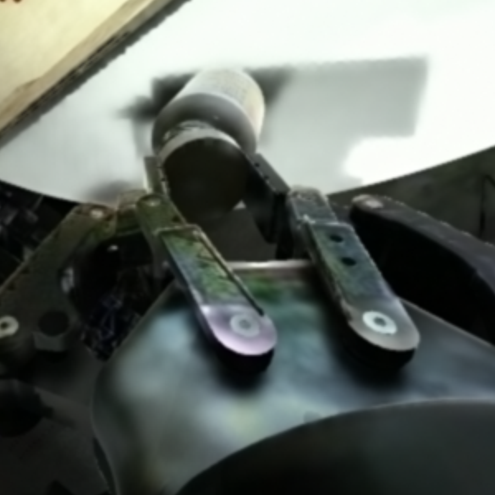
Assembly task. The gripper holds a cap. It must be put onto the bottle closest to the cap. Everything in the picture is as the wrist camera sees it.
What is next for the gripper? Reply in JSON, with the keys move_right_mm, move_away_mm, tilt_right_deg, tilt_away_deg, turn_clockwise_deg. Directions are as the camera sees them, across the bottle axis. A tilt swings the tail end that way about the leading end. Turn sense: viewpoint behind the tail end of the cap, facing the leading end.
{"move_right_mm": -4.7, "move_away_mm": 5.7, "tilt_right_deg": -21, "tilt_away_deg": 11, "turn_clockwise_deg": 0}
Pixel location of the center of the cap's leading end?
(198,170)
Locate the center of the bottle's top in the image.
(189,165)
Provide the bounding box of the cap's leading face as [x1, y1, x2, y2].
[154, 128, 243, 209]
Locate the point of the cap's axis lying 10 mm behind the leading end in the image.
(203,180)
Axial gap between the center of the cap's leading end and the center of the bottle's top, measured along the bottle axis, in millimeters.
10.5 mm
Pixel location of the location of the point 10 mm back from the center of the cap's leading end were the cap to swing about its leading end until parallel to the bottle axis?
(193,180)
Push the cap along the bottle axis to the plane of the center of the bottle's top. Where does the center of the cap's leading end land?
(203,160)
